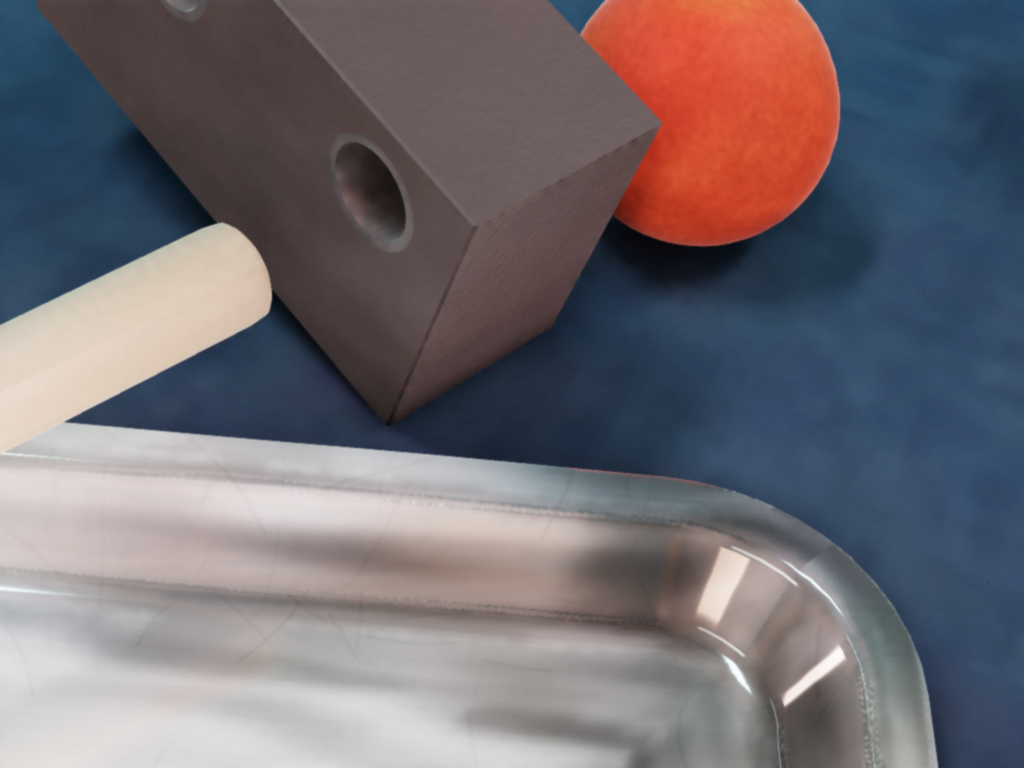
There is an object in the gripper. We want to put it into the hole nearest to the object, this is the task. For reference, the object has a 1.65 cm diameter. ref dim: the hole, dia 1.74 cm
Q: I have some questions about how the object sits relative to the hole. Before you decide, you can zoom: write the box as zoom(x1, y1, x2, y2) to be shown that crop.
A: zoom(0, 0, 590, 590)
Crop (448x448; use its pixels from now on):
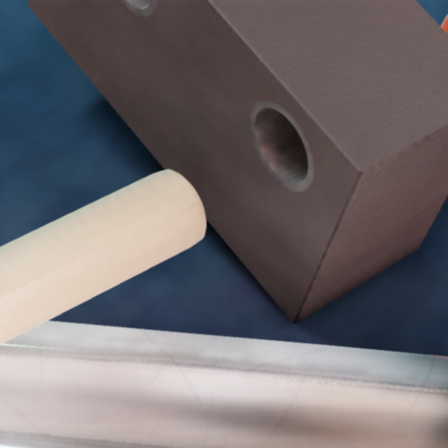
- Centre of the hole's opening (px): [280, 146]
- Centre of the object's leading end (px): [191, 200]
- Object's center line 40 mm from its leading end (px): [14, 288]
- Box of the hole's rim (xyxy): [254, 107, 308, 184]
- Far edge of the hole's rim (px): [262, 155]
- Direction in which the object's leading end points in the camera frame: [0.79, -0.45, 0.43]
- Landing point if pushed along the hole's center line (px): [281, 153]
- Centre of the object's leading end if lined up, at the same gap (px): [190, 193]
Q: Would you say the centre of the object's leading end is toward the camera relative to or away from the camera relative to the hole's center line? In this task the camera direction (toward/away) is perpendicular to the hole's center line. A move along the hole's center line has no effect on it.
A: Away
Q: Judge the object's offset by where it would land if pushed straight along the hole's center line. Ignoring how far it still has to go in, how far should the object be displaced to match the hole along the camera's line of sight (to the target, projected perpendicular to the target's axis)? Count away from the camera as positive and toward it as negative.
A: -1.3 mm
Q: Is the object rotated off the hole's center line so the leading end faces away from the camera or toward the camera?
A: Toward
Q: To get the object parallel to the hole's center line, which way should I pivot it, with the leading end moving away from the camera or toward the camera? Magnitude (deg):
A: Away, 6°
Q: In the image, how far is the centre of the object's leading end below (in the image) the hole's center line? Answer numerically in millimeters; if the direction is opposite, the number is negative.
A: 1.4
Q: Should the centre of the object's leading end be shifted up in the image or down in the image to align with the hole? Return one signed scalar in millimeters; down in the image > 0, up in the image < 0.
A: -1.4
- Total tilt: 6°
